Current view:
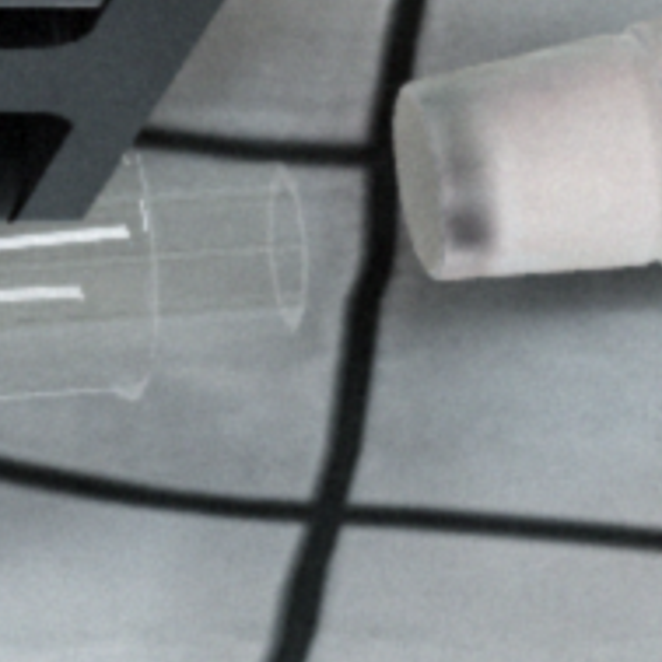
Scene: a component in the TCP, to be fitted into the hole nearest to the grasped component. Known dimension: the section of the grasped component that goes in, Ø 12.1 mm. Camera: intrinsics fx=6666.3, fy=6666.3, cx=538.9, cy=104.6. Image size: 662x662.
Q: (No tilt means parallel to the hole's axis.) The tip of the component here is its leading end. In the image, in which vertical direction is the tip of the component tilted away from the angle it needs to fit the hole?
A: Down

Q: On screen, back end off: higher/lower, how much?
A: Higher, 5°

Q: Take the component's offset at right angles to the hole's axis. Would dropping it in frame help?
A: No

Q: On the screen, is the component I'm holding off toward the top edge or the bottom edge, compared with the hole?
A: bottom

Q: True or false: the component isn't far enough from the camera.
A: False

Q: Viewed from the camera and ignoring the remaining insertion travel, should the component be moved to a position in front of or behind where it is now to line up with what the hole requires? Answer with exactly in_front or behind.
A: in_front

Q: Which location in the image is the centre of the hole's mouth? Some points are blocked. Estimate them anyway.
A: [418, 182]

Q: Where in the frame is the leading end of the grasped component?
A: [287, 247]

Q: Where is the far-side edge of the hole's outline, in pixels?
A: [399, 185]

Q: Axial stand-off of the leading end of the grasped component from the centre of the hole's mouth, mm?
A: 10.0 mm

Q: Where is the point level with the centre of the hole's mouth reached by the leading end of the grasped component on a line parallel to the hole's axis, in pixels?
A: [417, 226]
